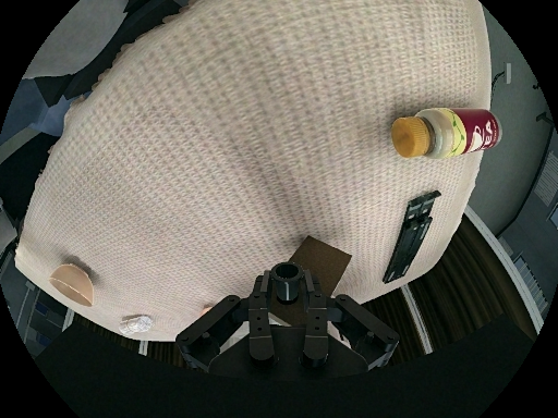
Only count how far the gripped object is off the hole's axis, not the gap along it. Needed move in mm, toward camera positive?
-5.8 mm

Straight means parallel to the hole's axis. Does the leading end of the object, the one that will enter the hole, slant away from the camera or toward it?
toward

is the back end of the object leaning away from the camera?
yes
